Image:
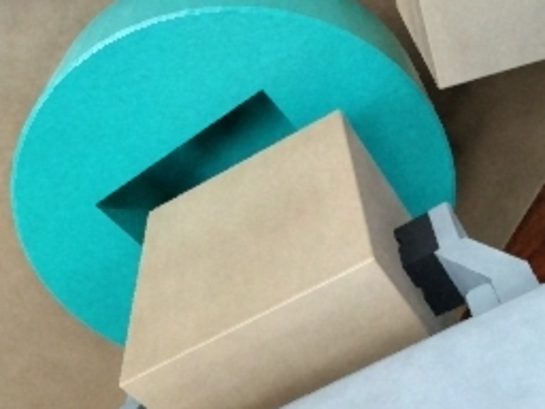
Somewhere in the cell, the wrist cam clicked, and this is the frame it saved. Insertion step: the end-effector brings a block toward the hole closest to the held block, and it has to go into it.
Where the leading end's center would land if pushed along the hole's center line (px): [295, 201]
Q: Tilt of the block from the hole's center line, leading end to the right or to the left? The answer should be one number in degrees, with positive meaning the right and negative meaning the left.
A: -1
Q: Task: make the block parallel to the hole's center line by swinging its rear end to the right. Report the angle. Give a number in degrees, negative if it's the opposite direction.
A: -1
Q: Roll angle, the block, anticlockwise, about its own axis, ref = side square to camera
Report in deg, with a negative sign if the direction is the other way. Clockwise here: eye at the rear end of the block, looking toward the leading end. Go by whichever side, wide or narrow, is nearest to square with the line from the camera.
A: +26
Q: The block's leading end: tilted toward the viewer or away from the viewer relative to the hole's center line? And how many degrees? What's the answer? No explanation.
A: Toward, 3°
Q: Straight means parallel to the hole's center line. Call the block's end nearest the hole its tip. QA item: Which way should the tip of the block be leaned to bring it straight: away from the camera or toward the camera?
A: The tip should be leaned 3° away from the camera.
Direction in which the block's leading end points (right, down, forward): [-0.14, -0.54, 0.83]
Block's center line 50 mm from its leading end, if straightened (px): [308, 361]
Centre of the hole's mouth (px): [242, 215]
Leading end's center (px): [297, 230]
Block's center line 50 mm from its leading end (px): [313, 369]
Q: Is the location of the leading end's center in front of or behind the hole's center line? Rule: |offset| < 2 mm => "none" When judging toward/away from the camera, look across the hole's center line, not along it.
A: In front
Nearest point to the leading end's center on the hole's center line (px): [241, 246]
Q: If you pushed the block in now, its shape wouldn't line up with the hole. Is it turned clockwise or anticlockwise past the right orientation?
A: It's turned clockwise past it.
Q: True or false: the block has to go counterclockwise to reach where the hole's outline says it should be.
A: True.
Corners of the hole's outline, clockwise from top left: [94, 204], [262, 88], [380, 226], [226, 321]
